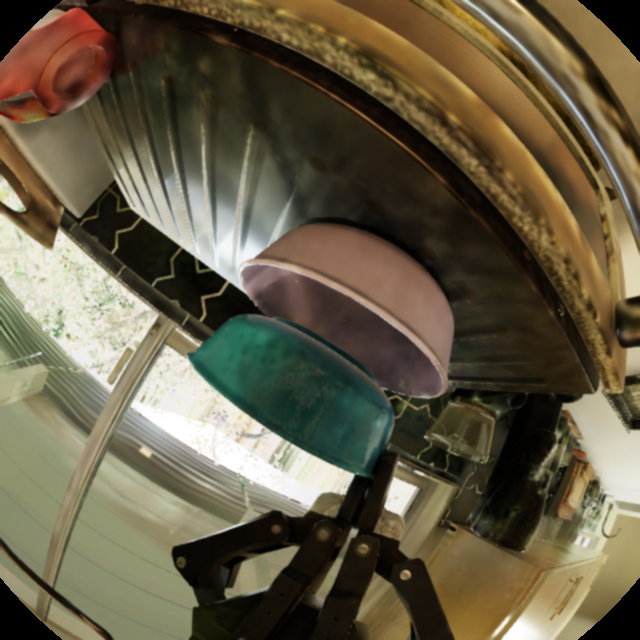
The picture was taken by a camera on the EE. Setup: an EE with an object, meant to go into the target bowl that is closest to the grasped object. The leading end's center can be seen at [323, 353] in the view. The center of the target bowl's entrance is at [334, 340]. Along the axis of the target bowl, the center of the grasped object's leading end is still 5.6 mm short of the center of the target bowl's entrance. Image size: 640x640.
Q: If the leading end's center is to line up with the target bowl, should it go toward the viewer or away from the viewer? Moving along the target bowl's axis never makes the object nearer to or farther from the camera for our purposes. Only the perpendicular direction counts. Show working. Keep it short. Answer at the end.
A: Leading end at [323, 353], target bowl at [334, 340]
Gap along the axis ≈ 5.6 mm
Pushed straight in, it lands at [328, 344]
Its miss has a component of 6.8 px away from the viewer
Scale that way ≈ 0.46 px/mm
Offset = 6.8 / 0.46 = 14.8 mm
Final answer: toward

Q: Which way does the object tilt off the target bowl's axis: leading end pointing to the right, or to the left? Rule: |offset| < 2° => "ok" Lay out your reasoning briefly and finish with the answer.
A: Leading end at [323, 353]
30 mm back along its center line: [293, 400]
If it were straight, that would be at [294, 400]
The difference has a component of 1.2 px to the left
At about 1.9 px/mm, that's 1.2 / 1.9 = 0.6 mm
Its tail end leans asin(0.6 / 30) = 1° that way, so its leading end points to the right
Final answer: ok

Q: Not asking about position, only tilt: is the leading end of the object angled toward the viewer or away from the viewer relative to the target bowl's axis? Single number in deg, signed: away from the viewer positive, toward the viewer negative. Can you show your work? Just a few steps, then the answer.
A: If it were straight, the object would be seen about 79° from end-on
It's seen about 80° from end-on
Its tail end leans 80 - 79 = 1° away from the viewer, so its leading end points toward the viewer
Final answer: -1

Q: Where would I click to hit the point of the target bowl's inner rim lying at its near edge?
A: [359, 301]

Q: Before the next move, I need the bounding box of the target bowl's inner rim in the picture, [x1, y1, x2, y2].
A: [241, 265, 441, 395]

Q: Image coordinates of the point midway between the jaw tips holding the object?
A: [382, 454]
